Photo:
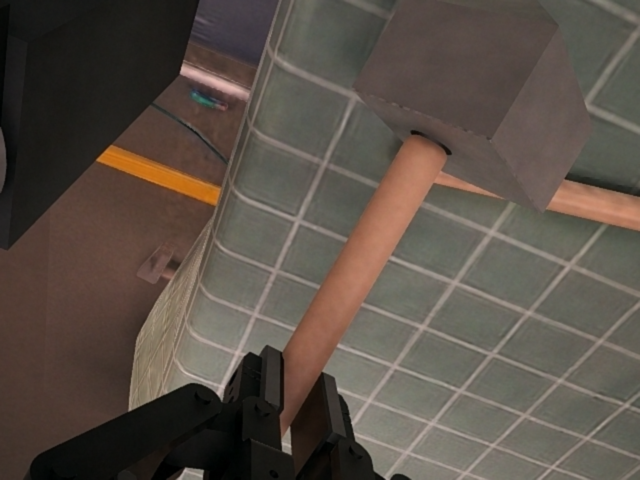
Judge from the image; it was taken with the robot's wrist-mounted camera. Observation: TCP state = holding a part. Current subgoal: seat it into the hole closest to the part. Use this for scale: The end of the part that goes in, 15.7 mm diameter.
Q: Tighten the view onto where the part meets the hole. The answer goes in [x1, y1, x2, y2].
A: [300, 60, 500, 260]
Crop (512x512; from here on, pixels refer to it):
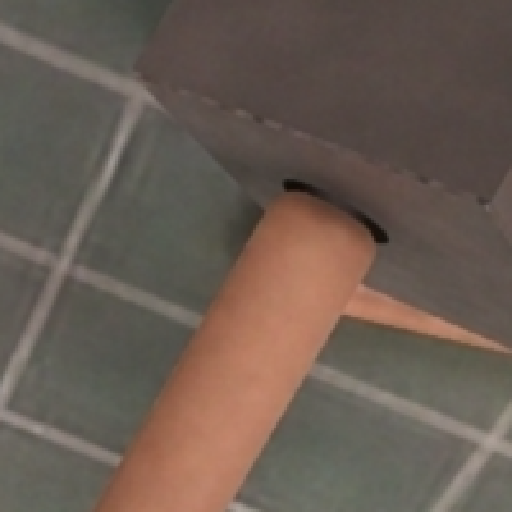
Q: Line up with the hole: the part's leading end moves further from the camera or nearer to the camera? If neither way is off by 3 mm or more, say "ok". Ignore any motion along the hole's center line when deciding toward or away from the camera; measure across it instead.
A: further
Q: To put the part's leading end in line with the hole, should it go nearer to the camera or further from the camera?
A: further
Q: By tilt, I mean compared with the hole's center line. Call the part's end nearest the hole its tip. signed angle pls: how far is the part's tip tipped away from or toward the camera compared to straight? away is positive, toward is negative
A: -5°
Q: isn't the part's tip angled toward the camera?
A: yes
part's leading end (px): [333, 211]
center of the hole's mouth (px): [335, 212]
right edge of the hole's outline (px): [388, 242]
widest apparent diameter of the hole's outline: 122 px
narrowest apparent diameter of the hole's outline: 26 px
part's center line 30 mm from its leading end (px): [220, 405]
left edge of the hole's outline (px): [282, 181]
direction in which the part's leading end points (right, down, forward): [0.49, -0.86, -0.11]
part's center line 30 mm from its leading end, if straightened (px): [218, 404]
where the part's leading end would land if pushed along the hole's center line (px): [339, 201]
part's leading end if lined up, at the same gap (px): [329, 221]
